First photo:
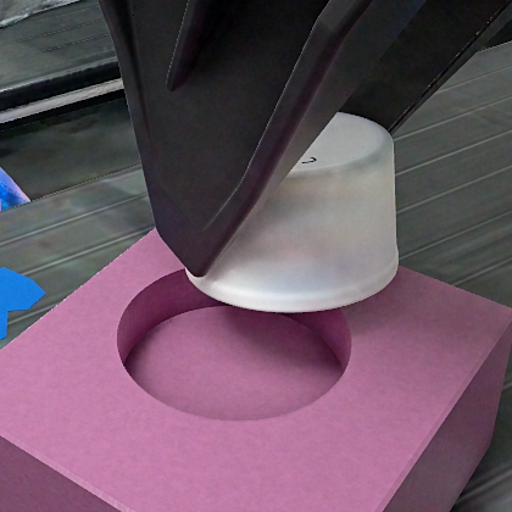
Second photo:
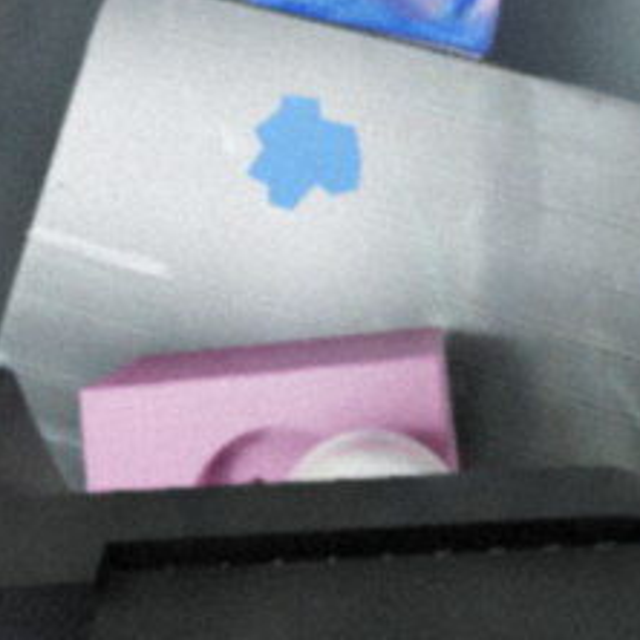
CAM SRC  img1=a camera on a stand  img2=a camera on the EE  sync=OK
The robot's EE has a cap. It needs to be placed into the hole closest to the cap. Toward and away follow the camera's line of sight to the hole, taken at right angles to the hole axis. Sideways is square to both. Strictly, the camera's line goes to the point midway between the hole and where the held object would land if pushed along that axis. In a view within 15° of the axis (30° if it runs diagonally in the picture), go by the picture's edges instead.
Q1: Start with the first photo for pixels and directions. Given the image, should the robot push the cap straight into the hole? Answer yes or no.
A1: No. Tilt the cap's back end 4° right and 12° towards the camera, pivoting on its leading end. Shift the cap 10.2 mm left and 15.8 mm towards the camera. Then guide it straight in.
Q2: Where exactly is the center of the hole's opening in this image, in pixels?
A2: [233, 333]
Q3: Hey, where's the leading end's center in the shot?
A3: [289, 262]
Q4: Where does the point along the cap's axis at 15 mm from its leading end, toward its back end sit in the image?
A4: [287, 190]
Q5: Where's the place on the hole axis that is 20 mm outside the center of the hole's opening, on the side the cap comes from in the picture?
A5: [234, 245]
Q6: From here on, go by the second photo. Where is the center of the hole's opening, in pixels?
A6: [283, 531]
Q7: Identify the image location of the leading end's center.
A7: [370, 537]
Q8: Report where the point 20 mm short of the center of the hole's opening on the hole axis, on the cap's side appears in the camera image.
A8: [261, 578]
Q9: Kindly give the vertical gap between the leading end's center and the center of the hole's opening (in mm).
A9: 4.8 mm
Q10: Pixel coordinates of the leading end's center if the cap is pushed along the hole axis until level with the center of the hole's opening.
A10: [373, 527]
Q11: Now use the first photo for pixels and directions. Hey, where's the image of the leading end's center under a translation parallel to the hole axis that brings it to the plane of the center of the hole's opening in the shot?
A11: [289, 281]
